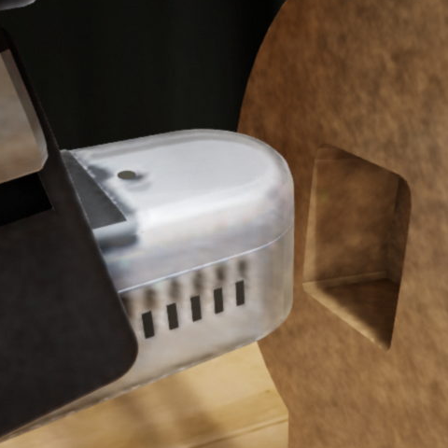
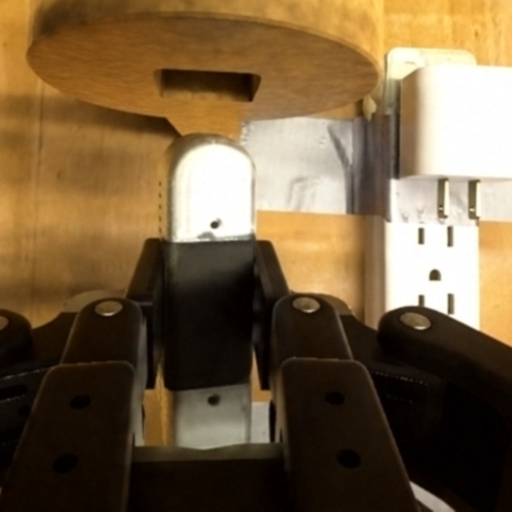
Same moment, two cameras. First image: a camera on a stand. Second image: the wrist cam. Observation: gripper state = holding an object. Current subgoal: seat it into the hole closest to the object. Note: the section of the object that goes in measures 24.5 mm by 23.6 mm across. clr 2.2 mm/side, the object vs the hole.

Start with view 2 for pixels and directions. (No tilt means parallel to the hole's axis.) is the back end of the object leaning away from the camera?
yes
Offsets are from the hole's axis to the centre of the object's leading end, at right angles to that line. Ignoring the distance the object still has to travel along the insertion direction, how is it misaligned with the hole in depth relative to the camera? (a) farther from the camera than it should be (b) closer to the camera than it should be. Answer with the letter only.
b
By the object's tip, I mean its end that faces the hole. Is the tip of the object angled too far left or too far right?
Too far left
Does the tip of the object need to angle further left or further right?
Further right
